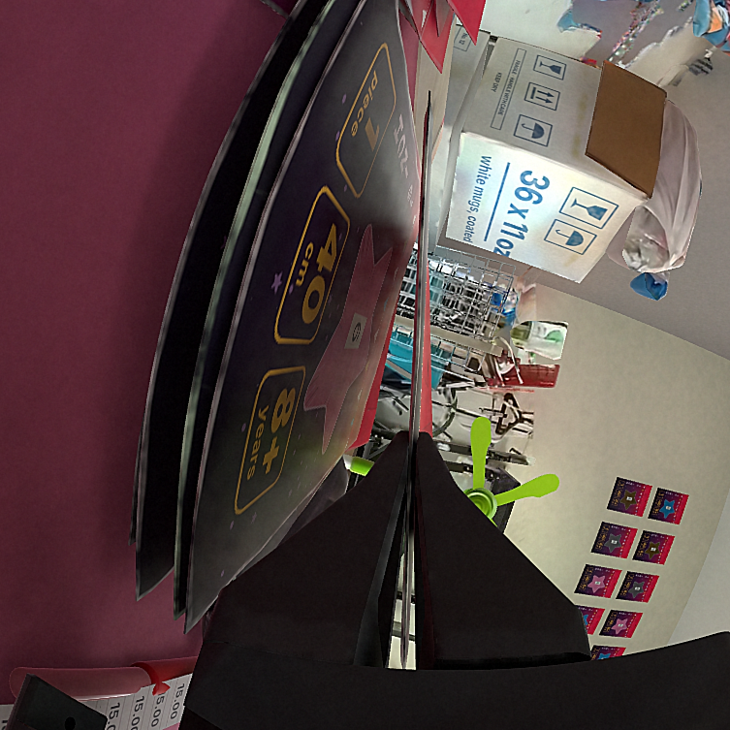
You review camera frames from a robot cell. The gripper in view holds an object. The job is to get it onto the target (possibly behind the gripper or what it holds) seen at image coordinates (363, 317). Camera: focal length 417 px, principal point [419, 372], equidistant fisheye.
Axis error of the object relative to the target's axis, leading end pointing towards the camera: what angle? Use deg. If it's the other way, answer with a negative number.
1
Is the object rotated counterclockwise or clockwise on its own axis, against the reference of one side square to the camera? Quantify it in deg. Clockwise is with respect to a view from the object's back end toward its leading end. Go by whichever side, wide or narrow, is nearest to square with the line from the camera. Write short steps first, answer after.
Across its leading end, its midline runs from [409, 538] to [424, 207]
Square to the camera, that would run from [408, 542] to [424, 211]
So it's rolled about 4° counterclockwise
Answer: Counterclockwise, 4°
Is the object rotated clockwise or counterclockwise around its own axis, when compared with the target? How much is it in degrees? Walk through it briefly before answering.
Across its leading end, its midline runs from [409, 538] to [424, 207]
Matched to the target, that would run from [409, 537] to [424, 206]
So it's rolled about 1° clockwise
Answer: Clockwise, 1°
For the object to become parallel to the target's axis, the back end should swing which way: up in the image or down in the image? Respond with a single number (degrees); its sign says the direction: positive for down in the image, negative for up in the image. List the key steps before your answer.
Leading end at [416, 376]
10 mm back along its center line: [436, 377]
If it were straight, that would be at [435, 382]
The difference has a component of 5.0 px up in the image
At about 2.02 px/mm, that's 5.0 / 2.02 = 2.5 mm
Its back end leans asin(2.5 / 10) = 14° that way, so its leading end points down in the image
Answer: 14
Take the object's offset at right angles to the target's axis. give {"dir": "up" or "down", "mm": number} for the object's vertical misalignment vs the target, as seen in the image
{"dir": "down", "mm": 19.7}
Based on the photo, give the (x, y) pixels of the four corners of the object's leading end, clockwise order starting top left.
[425, 90], [424, 253], [413, 480], [399, 672]
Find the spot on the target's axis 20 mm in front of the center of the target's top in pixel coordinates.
[404, 329]
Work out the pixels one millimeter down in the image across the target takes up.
2.2
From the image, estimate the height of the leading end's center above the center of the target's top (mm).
30.9 mm
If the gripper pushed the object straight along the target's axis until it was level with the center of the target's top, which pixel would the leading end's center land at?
[357, 358]
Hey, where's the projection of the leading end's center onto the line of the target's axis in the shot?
[427, 336]
